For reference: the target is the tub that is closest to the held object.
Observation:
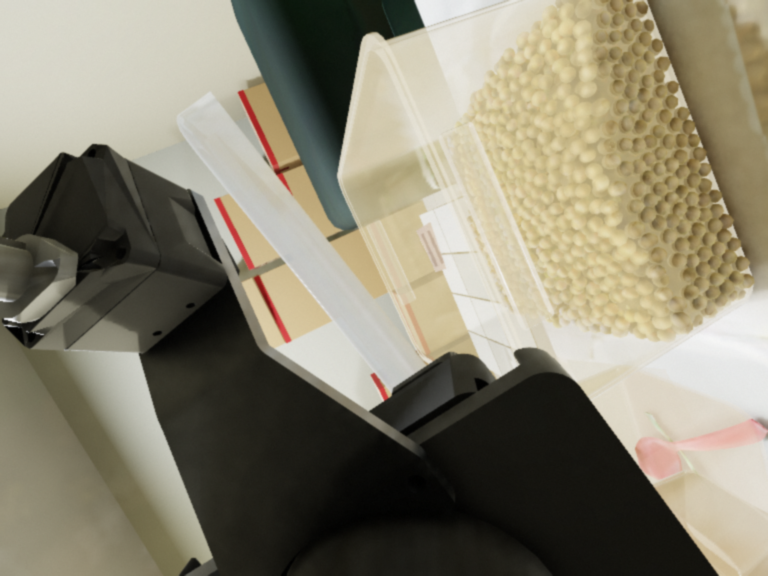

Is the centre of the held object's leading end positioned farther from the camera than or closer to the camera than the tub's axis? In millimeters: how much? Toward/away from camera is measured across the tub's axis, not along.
Unclear from this view: somewhere between 14 mm closer and 1 mm farther. I'd look again from closer, or from another side.
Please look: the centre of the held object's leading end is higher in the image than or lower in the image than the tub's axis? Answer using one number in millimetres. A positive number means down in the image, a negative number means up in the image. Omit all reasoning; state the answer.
-2
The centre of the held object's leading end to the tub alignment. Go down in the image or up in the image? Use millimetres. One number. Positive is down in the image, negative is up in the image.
2
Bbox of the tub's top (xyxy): [335, 8, 565, 456]
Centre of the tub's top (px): (404, 262)
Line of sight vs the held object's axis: 89.9°
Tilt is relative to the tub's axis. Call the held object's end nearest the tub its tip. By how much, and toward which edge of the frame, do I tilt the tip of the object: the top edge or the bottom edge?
12.9° toward the bottom edge
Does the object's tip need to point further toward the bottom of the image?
Yes
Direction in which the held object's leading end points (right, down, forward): [0.78, -0.62, 0.04]
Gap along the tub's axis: 39 mm
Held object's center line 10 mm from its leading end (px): (348, 289)
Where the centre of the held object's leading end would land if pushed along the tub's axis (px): (403, 259)
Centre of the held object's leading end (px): (359, 281)
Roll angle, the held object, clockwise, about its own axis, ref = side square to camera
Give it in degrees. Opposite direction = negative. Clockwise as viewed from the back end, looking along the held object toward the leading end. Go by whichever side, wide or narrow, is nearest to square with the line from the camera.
3.5
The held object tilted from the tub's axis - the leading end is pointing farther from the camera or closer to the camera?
Closer
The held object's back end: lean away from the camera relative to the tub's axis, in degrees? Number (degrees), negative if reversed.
6.2
